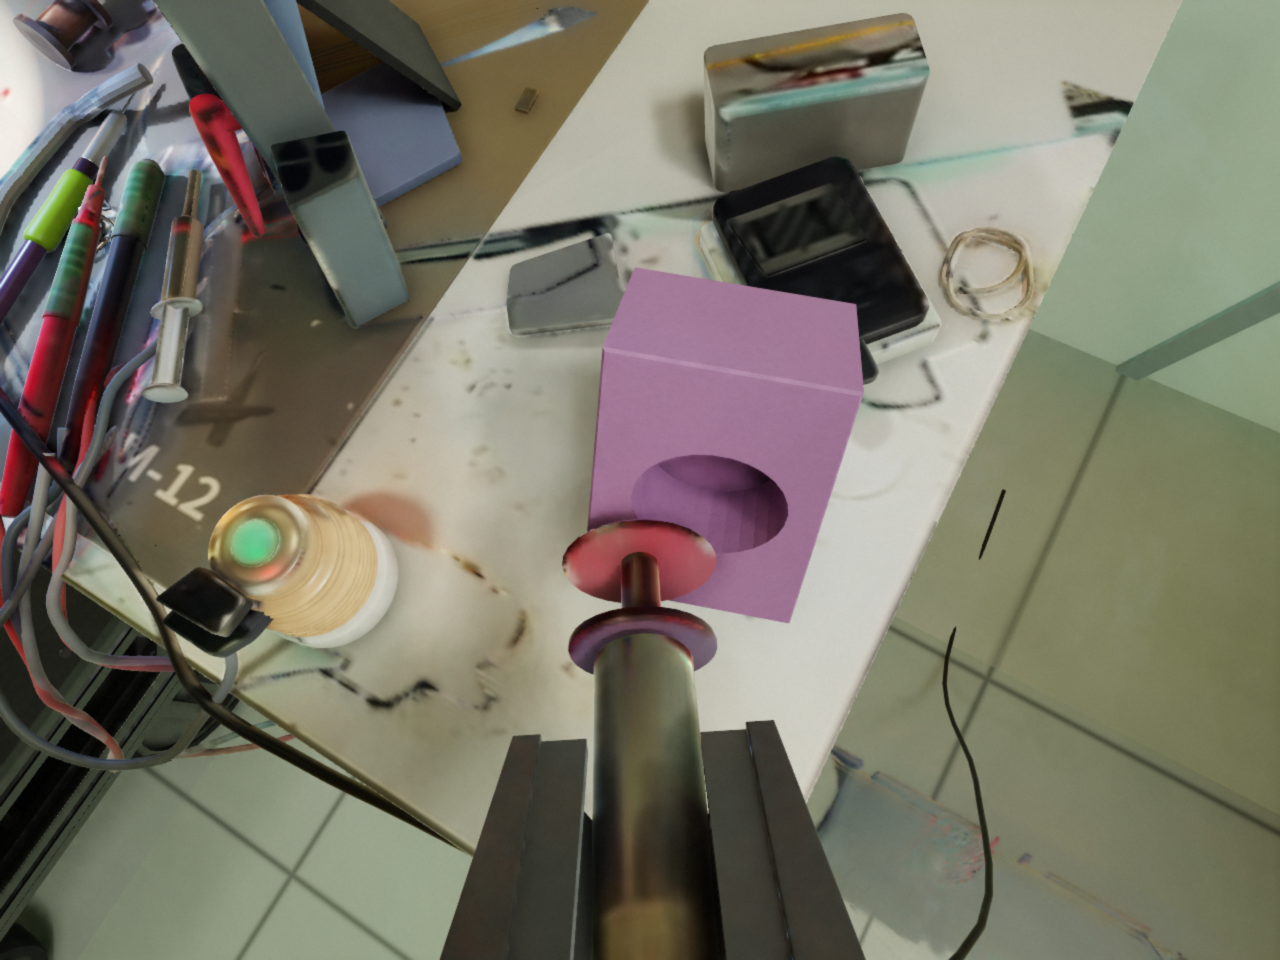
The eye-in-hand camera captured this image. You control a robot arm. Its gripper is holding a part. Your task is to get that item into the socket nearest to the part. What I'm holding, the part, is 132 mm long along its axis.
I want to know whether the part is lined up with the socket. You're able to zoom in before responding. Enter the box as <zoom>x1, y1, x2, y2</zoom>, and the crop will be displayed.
<zoom>300, 190, 1070, 960</zoom>
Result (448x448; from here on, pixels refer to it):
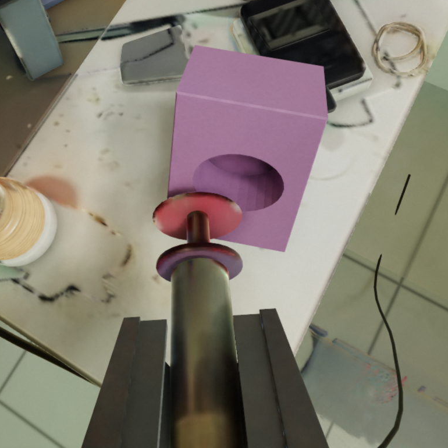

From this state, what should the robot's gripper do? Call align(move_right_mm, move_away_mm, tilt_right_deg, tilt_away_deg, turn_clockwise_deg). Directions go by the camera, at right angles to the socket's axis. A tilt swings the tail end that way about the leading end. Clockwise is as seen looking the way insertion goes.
align(13.0, -10.7, -12, -3, 0)

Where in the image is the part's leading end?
[197, 213]

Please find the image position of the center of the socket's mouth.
[237, 184]

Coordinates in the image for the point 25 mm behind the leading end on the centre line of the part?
[199, 267]

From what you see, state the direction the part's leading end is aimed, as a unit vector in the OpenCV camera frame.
[-0.03, -0.67, 0.74]

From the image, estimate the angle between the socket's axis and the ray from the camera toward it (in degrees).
39.9

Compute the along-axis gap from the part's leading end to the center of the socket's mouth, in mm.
8.9

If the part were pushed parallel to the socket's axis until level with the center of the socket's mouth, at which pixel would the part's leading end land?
[200, 197]

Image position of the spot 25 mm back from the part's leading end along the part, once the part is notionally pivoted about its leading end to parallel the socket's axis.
[185, 263]

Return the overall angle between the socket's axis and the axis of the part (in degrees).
11.9
